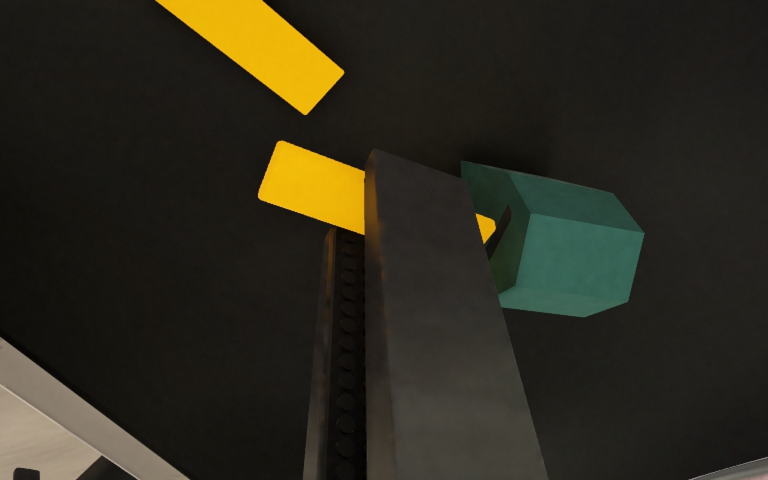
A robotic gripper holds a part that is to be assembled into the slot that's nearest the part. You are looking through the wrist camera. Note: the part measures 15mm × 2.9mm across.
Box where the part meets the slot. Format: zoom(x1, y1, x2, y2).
zoom(240, 60, 550, 370)
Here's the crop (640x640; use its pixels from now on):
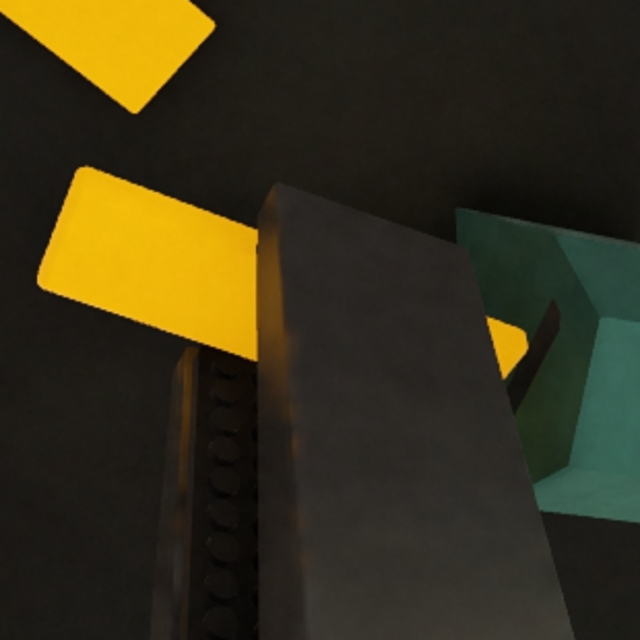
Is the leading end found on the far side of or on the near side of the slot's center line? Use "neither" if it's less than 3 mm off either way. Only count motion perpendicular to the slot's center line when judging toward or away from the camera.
neither
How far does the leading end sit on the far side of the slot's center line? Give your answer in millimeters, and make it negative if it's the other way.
0.1
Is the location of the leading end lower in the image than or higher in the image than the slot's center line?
Lower
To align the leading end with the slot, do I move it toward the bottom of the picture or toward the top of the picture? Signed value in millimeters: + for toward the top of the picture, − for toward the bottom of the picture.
2.3
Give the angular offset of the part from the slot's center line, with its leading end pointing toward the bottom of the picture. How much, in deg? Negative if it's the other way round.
10
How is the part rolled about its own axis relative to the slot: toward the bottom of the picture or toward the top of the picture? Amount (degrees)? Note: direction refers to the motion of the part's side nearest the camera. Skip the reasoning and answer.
Down, 7 deg
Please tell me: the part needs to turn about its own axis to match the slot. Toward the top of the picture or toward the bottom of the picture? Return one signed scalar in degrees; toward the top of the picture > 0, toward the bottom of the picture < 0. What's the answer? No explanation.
7
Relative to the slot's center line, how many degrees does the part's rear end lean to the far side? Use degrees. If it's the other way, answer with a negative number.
-1
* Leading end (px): (495, 386)
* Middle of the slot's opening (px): (526, 371)
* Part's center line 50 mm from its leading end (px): (64, 233)
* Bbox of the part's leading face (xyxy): [459, 332, 533, 437]
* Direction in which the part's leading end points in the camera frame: [0.91, 0.31, 0.28]
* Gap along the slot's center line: 3.5 mm
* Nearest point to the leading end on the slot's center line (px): (498, 366)
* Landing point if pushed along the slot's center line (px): (522, 390)
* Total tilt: 10 deg
